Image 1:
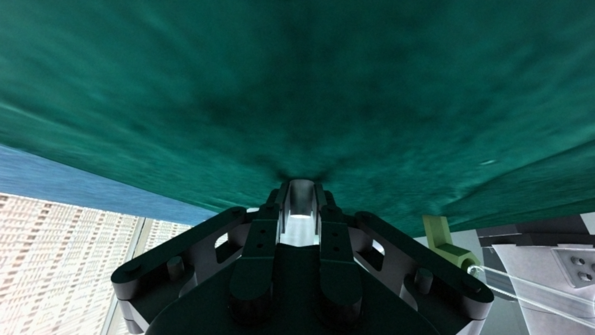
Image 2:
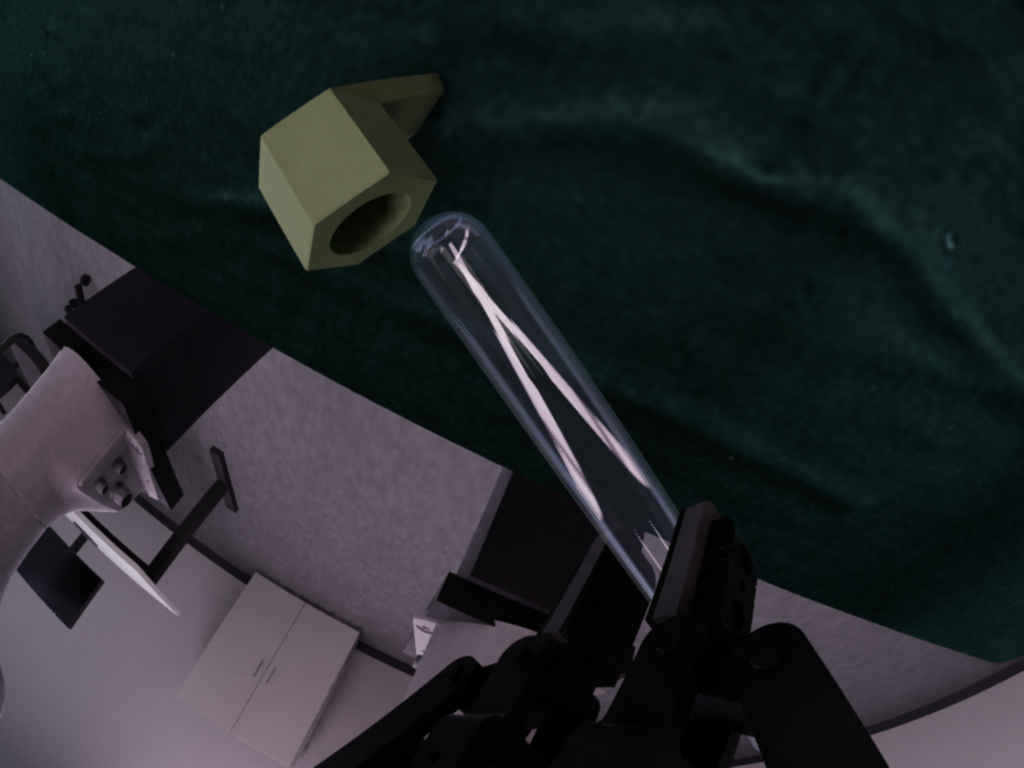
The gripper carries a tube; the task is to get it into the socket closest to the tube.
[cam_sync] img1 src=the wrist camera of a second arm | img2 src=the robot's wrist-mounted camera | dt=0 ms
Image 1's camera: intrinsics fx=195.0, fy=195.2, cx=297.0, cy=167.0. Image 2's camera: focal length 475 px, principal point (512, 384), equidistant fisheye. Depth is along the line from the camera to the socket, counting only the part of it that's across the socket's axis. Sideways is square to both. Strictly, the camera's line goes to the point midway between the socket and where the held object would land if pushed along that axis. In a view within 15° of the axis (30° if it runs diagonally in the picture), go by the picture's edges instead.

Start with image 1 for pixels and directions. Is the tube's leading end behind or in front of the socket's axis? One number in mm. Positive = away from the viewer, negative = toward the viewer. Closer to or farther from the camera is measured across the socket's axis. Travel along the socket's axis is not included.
-13.4

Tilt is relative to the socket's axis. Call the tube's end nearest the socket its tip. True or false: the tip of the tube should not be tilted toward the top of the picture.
False

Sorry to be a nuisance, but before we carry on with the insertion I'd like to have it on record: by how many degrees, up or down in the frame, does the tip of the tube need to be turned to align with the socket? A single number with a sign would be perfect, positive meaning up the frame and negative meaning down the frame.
+4°

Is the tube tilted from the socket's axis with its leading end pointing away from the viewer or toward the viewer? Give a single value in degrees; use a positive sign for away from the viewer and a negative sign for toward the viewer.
-1
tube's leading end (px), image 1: (469, 270)
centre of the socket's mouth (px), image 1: (468, 268)
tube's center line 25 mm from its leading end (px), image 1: (497, 280)
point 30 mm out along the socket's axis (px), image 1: (500, 281)
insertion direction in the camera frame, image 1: [-0.22, 0.05, 0.97]
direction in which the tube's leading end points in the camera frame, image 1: [-0.27, 0.11, 0.96]
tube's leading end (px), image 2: (428, 220)
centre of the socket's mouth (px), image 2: (371, 224)
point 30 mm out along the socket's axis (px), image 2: (436, 322)
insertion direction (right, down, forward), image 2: [-0.57, -0.82, -0.01]
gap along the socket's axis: 10.8 mm
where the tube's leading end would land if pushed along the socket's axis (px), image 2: (404, 186)
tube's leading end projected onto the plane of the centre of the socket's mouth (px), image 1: (459, 266)
